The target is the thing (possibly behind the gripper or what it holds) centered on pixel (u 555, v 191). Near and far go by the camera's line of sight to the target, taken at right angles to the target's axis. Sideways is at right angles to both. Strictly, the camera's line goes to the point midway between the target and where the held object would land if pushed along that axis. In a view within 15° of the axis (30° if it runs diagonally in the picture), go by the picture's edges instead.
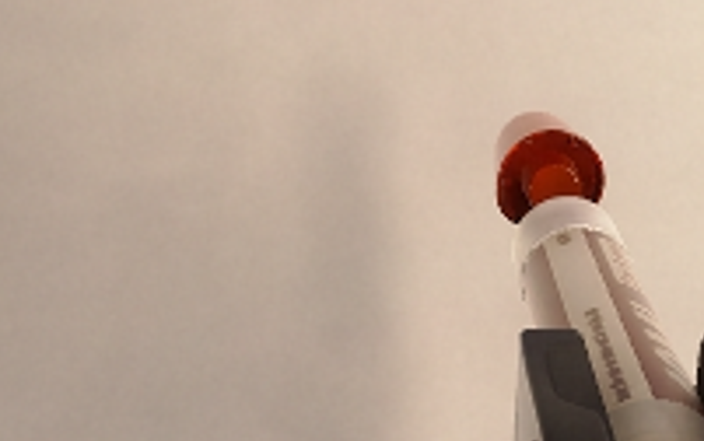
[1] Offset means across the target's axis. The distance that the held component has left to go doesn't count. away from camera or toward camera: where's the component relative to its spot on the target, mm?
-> away from camera, 9 mm
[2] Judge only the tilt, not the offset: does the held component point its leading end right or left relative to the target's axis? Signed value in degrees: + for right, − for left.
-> 1
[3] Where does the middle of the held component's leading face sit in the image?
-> (565, 246)
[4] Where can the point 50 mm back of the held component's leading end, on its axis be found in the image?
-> (609, 362)
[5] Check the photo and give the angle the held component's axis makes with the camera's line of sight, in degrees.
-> 19 deg
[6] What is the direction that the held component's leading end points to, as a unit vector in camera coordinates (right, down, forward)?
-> [0.00, -0.35, 0.94]
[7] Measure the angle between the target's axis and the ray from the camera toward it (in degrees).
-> 17 deg
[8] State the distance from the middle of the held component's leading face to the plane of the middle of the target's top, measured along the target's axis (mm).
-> 1 mm
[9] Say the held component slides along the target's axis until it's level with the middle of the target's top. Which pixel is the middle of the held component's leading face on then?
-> (563, 244)
